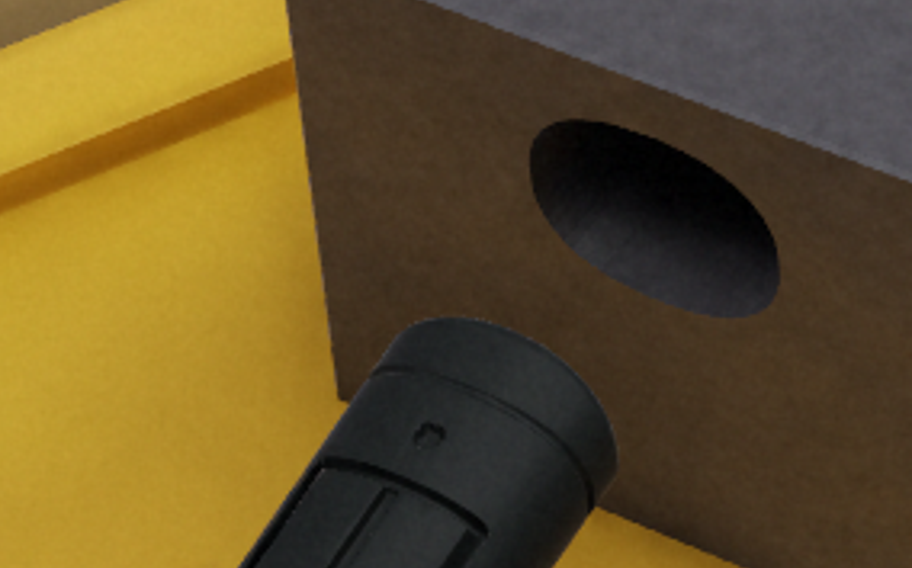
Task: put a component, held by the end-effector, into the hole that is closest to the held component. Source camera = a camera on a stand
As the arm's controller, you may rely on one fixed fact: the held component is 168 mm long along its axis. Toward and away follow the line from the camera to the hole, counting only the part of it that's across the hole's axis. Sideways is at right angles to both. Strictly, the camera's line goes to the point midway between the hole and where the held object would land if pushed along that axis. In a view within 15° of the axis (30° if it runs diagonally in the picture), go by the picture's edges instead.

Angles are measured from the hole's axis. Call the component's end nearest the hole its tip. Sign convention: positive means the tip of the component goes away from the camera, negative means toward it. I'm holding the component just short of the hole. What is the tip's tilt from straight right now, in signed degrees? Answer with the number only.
-6

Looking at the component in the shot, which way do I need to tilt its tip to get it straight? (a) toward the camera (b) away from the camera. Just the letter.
b

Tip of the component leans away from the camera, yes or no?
No

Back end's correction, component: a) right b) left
b

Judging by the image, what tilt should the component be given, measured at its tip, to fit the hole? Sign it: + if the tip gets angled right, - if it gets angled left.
4°

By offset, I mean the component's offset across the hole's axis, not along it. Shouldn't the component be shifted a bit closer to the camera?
No

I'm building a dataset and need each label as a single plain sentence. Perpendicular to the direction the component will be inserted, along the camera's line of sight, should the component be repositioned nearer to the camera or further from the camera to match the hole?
It should be repositioned further from the camera.
